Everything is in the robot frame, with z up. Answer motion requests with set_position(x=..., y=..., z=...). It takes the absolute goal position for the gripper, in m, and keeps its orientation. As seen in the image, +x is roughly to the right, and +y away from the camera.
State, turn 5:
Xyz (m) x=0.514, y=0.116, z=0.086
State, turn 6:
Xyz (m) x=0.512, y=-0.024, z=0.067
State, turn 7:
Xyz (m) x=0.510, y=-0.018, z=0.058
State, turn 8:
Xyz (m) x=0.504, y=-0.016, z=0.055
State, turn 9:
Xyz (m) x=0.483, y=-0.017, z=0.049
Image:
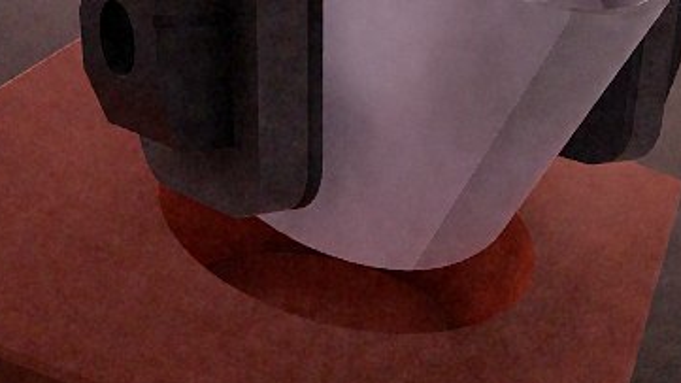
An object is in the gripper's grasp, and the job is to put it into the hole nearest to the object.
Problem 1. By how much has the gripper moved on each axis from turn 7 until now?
x=-0.027, y=0.001, z=-0.009
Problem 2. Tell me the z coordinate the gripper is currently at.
0.049
